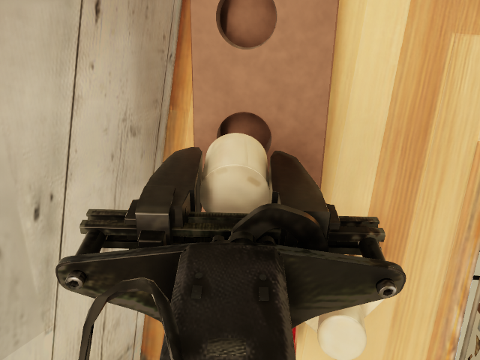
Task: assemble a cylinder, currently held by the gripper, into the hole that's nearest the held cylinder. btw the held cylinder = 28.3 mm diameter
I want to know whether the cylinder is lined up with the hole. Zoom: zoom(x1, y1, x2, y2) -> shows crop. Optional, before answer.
zoom(160, 80, 310, 230)
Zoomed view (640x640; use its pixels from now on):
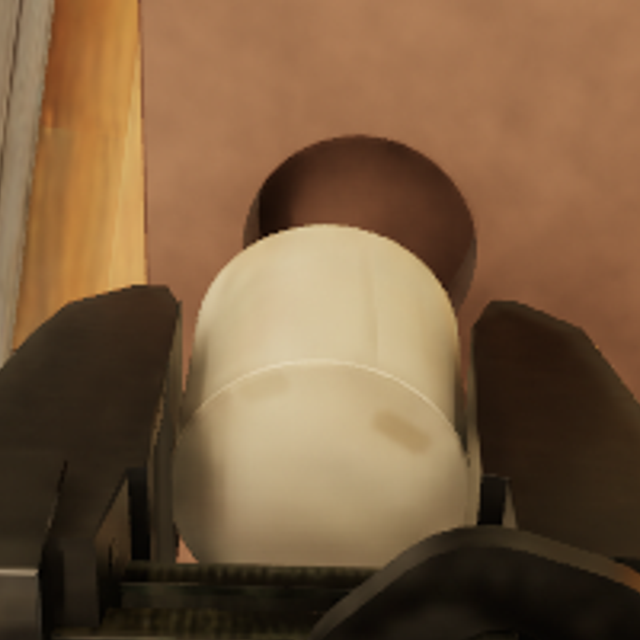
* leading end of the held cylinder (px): [327, 343]
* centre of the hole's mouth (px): [359, 252]
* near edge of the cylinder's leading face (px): [352, 225]
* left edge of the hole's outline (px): [244, 228]
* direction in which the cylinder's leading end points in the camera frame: [0.01, -0.51, 0.86]
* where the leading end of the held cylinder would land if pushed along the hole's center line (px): [343, 264]
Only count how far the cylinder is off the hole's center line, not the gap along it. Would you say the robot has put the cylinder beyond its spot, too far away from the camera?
Yes
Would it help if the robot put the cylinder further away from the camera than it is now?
No
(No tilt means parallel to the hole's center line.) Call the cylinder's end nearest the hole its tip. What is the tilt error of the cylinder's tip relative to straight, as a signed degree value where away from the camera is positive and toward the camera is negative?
-9°
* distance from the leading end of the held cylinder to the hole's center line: 2.5 mm
